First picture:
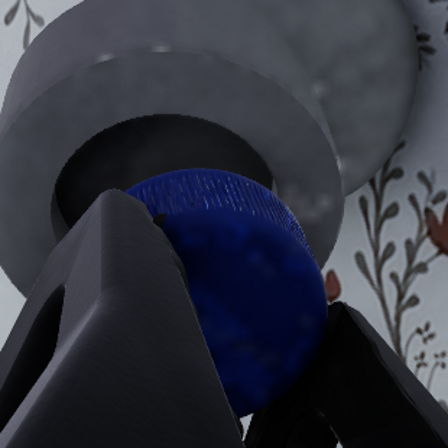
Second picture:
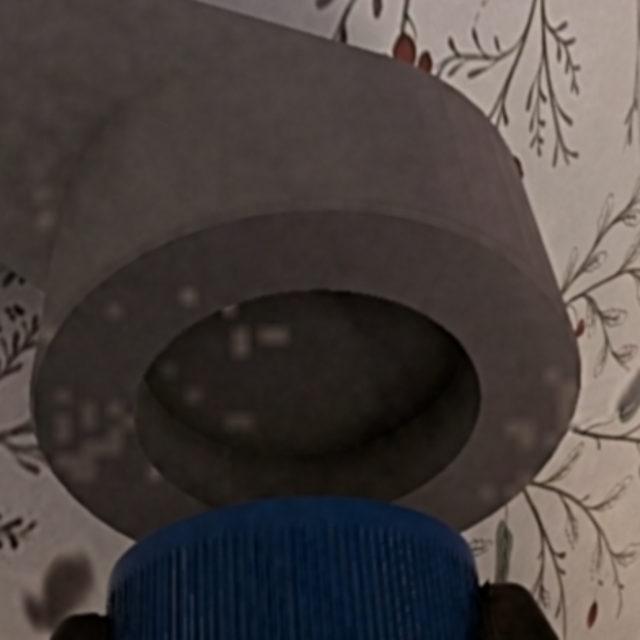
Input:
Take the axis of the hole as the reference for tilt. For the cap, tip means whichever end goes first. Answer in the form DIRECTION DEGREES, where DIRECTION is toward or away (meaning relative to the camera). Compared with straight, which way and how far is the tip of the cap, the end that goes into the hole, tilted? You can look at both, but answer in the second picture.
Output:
toward 10
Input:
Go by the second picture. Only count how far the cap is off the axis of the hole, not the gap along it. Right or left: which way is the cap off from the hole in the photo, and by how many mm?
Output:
Left, 2.4 mm
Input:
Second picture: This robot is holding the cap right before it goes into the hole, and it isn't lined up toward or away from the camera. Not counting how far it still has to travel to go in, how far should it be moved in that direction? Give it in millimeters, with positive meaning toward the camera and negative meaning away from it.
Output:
+2.0 mm
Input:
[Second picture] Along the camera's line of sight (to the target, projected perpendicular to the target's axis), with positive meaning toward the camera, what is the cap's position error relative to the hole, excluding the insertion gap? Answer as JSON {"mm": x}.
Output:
{"mm": -2.0}
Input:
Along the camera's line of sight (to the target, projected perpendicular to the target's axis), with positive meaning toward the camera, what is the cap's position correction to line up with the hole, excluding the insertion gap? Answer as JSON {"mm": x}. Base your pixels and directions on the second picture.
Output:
{"mm": 2.0}
